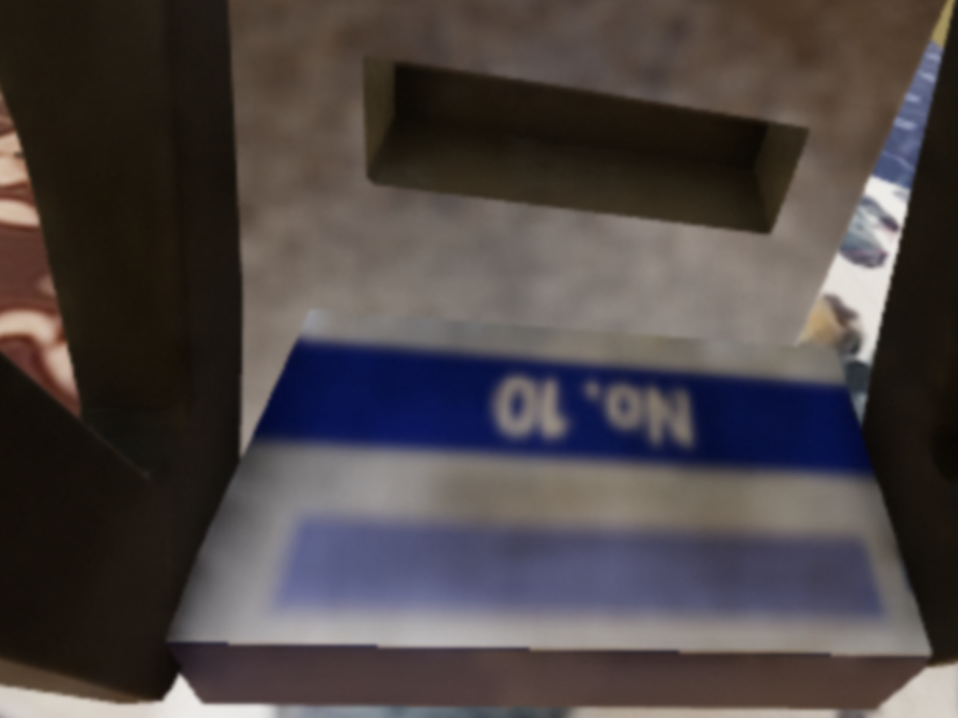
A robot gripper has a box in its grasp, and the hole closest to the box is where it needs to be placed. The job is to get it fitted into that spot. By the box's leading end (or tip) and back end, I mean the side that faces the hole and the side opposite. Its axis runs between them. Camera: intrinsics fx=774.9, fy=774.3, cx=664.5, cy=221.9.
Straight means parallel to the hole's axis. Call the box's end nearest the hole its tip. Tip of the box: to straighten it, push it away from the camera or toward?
Away
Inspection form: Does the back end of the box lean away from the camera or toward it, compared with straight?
The back end leans 5° away from the camera.
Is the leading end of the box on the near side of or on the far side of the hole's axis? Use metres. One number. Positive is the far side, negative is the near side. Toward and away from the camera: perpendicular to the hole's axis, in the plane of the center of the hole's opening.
0.0037
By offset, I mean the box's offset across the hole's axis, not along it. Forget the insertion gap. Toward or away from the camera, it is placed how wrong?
Too far away from the camera
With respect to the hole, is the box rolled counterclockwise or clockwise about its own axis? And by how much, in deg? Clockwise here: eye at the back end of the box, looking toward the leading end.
Counterclockwise, 2°
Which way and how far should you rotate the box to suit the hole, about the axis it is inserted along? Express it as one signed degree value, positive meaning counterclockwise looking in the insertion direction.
-2°
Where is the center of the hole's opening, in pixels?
(587, 154)
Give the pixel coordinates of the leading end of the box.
(579, 368)
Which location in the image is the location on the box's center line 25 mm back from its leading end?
(568, 643)
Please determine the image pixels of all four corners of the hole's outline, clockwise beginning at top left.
(362, 55), (812, 124), (771, 235), (366, 183)
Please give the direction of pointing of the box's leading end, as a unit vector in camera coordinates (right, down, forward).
[-0.05, -0.68, 0.73]
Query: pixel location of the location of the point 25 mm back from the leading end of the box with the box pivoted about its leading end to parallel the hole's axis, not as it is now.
(569, 630)
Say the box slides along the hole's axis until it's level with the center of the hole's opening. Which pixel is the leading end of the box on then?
(586, 177)
